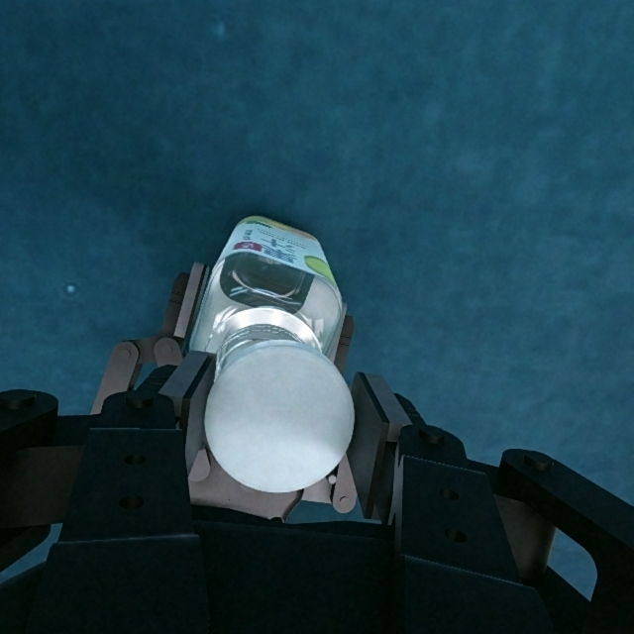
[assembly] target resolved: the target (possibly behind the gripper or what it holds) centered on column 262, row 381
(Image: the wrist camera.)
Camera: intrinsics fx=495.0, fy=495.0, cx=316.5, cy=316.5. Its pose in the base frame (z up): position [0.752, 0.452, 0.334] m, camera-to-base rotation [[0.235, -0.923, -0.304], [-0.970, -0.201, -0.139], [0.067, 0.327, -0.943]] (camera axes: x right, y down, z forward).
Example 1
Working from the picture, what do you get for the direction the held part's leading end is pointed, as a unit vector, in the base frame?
[-0.27, -0.04, -0.96]
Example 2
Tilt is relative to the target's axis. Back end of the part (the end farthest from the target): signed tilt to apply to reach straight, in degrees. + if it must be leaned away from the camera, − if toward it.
16°
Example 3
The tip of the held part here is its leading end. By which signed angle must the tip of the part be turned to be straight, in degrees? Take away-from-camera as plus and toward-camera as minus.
-16°
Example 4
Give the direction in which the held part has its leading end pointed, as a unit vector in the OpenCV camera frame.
[-0.09, -0.05, 0.99]
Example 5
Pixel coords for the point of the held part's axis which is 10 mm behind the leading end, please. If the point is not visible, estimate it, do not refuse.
(280, 418)
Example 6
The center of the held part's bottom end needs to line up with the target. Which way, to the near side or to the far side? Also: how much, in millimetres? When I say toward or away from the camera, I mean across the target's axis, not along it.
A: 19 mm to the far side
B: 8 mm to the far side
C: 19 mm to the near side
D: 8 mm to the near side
B
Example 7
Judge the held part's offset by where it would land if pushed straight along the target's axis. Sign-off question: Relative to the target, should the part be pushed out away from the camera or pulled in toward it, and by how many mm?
Out away from the camera, 8 mm
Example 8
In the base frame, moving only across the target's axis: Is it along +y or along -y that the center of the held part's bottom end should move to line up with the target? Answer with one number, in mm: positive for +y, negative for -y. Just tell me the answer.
4
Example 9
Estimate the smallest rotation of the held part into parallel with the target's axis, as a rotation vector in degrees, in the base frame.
[2, -16, 0]
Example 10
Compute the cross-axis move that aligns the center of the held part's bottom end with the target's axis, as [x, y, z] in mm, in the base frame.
[-8.4, 4.5, 0.0]
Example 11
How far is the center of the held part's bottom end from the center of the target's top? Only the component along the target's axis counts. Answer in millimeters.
32 mm
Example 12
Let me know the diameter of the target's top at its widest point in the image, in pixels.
95
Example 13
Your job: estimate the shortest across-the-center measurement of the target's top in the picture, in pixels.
84
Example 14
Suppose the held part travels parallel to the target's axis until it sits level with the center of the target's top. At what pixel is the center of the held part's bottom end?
(280, 362)
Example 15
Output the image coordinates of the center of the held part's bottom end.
(279, 409)
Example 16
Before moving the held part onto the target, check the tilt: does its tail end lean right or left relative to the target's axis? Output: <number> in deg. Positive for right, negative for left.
0
